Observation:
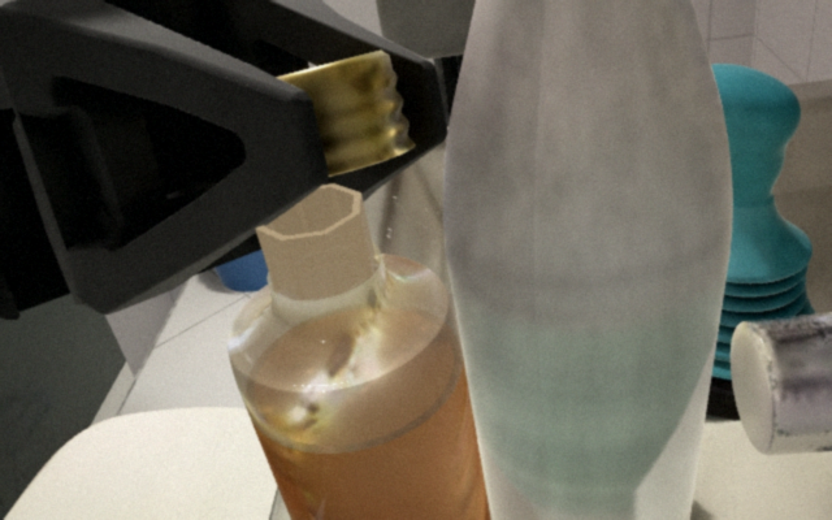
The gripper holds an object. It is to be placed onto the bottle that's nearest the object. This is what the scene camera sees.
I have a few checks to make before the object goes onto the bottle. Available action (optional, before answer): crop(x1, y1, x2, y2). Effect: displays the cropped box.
crop(160, 0, 480, 320)
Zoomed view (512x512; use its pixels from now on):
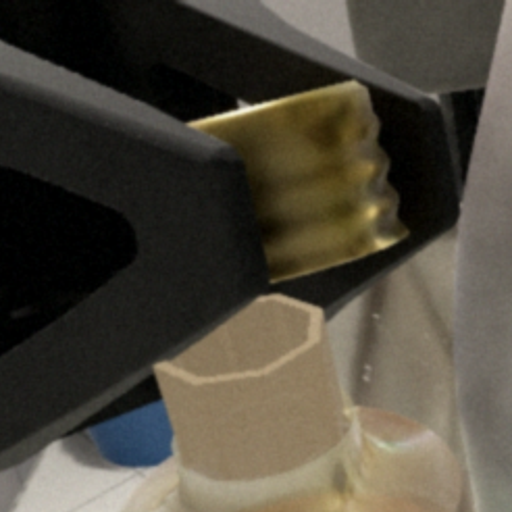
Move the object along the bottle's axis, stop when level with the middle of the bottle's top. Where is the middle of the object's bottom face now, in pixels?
(311, 312)
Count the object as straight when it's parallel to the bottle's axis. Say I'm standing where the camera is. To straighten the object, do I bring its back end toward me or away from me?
Toward
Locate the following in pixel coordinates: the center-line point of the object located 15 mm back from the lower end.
(264, 131)
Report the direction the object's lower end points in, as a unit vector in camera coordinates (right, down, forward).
[0.24, 0.93, 0.26]
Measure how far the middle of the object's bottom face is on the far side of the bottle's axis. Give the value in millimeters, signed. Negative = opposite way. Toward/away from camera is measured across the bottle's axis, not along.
1.8
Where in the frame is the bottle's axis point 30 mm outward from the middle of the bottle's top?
(173, 87)
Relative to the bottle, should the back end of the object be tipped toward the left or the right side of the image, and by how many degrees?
Toward the right side, 2 degrees
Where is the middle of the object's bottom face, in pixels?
(299, 260)
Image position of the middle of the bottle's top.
(239, 336)
